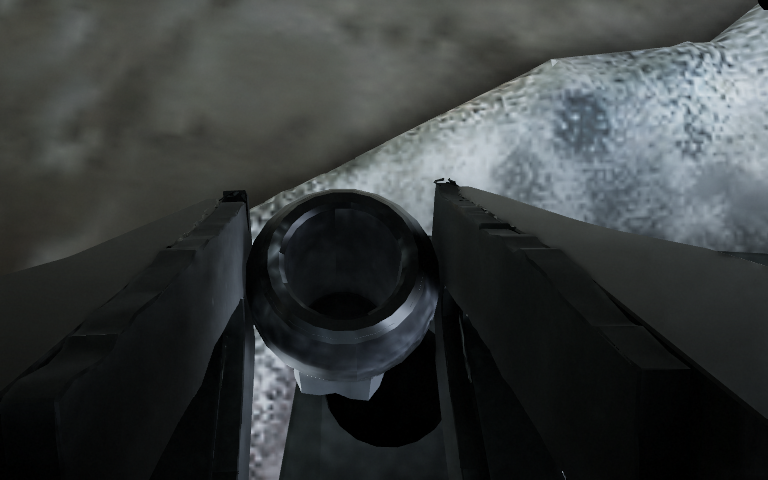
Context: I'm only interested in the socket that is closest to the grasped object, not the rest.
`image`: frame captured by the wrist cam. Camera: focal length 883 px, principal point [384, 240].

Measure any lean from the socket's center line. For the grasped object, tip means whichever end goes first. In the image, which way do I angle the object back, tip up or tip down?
Tip up
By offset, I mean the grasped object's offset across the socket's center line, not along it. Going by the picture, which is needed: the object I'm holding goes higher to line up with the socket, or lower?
lower
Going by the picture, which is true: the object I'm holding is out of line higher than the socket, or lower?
higher
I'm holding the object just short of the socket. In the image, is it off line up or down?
up
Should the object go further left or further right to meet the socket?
right
